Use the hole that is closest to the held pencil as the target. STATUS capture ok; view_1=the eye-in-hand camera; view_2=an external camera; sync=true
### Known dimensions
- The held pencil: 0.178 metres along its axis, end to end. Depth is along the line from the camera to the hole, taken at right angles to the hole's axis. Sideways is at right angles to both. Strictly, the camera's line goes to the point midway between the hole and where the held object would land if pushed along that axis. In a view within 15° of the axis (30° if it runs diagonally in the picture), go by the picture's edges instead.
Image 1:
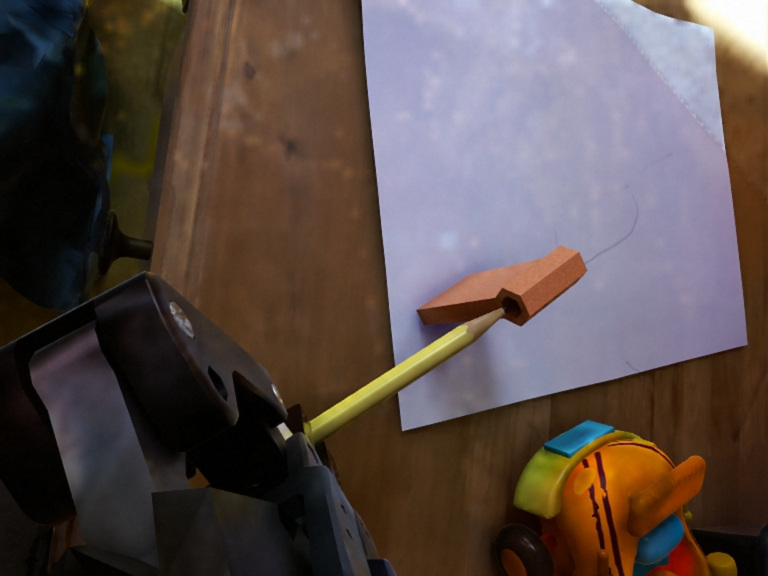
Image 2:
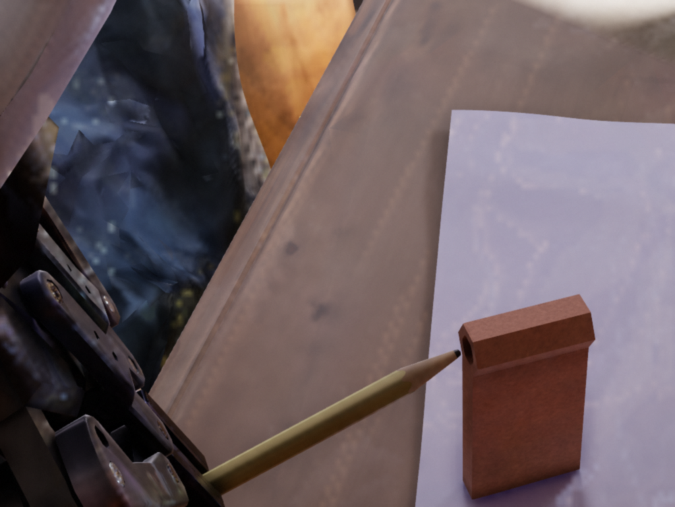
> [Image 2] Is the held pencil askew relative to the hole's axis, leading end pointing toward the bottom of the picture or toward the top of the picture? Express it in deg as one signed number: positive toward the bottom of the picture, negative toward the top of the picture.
-14

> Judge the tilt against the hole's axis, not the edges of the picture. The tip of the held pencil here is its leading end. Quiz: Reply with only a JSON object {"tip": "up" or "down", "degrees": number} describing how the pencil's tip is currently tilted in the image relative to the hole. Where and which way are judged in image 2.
{"tip": "up", "degrees": 14}

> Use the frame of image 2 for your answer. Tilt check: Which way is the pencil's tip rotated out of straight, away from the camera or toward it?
The tip is rotated 11° toward the camera.

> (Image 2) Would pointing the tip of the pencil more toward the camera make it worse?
Yes

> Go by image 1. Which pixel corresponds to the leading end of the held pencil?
(506, 308)

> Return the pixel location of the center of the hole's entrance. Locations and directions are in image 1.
(511, 307)

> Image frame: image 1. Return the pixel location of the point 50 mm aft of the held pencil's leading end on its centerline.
(381, 389)

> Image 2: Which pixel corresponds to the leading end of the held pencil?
(460, 351)

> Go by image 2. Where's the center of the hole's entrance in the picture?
(467, 350)

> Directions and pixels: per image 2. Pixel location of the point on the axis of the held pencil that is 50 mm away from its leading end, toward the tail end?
(295, 440)

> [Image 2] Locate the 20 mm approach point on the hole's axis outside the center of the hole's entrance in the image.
(396, 368)

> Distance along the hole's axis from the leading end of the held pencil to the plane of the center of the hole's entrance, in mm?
1.8 mm

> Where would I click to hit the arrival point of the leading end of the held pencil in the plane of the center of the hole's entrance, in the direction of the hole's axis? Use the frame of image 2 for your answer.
(467, 349)

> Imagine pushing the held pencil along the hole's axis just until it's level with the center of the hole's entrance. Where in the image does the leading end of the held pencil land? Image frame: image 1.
(510, 305)
